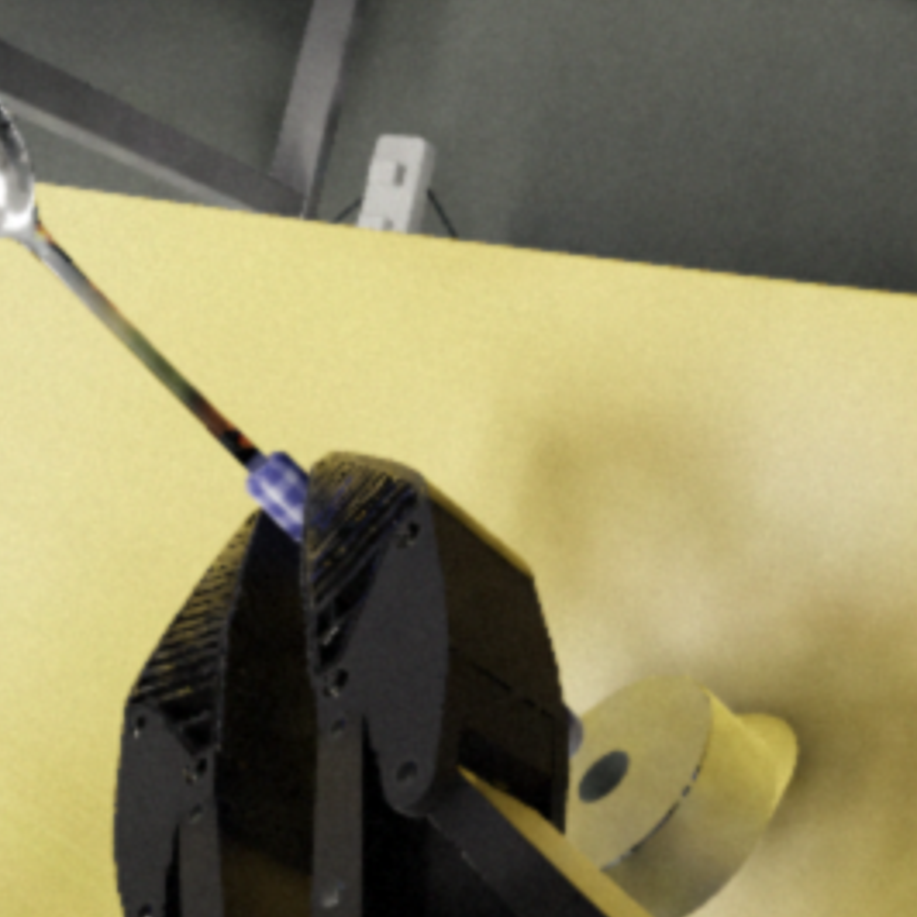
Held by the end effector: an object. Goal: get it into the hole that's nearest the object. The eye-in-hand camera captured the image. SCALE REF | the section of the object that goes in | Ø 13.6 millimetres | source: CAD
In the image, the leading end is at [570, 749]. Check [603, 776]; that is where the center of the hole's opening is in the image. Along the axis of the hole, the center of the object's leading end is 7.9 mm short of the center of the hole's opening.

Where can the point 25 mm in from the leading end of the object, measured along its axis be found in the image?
[501, 690]
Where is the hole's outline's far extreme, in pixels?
[590, 765]
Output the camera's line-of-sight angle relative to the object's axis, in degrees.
52 deg
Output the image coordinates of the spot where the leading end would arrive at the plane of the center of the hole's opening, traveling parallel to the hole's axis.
[592, 768]
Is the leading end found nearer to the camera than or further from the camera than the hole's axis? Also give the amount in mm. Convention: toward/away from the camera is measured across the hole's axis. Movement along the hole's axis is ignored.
Further, 6.0 mm
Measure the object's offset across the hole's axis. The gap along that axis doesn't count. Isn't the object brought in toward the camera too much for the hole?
No
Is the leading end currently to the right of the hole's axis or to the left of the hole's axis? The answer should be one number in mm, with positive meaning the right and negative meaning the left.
-0.2
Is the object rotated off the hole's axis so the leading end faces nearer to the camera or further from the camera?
Further
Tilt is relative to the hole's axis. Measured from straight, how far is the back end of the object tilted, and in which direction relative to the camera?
8°, toward the camera
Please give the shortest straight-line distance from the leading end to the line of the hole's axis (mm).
6.0 mm
